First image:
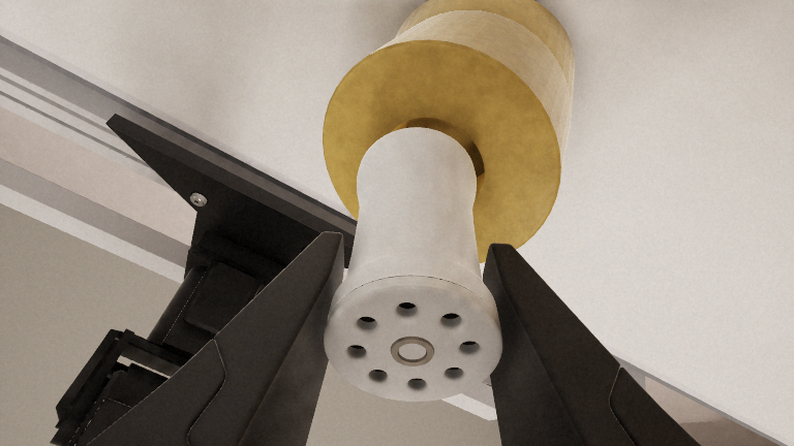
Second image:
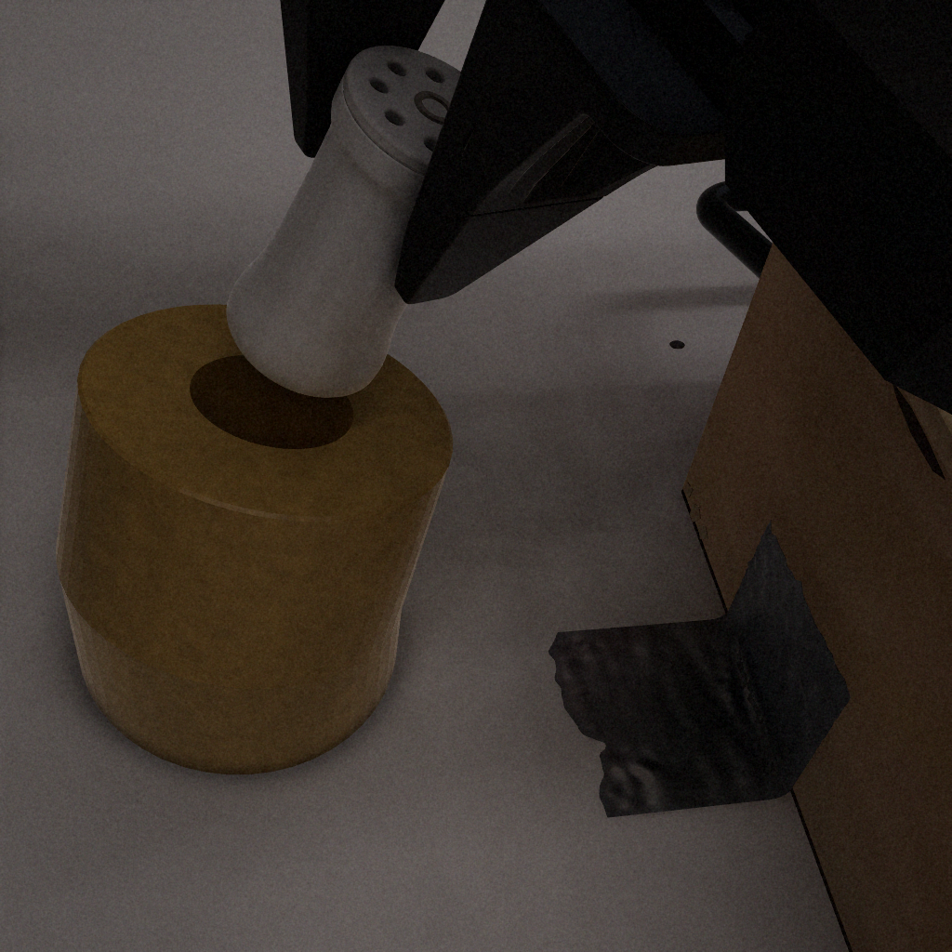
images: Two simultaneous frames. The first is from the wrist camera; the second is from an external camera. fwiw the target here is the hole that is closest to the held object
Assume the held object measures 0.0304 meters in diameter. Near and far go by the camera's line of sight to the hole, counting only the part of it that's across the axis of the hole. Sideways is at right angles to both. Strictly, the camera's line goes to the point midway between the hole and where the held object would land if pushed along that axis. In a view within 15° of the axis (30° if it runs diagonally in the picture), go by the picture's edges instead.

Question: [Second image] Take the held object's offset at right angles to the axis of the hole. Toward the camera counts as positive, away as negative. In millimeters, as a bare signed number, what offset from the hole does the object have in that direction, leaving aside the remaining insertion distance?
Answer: -2.7
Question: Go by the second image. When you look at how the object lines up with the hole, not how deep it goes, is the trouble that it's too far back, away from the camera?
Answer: Yes
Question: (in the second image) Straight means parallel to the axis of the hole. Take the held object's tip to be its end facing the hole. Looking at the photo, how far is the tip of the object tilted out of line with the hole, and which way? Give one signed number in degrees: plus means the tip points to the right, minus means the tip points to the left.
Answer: -12°
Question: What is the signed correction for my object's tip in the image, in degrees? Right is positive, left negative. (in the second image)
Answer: 12°
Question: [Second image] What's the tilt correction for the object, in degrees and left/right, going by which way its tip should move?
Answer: 12° right
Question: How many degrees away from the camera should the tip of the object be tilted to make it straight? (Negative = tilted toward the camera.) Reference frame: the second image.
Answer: -14°
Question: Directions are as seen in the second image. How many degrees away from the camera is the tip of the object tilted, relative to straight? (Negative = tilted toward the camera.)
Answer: 14°
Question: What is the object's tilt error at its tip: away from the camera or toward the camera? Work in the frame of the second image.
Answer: The tip is off by 14° away from the camera.
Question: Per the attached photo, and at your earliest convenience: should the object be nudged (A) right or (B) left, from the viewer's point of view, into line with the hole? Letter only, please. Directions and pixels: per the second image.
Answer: B
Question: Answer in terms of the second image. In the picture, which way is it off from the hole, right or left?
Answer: right
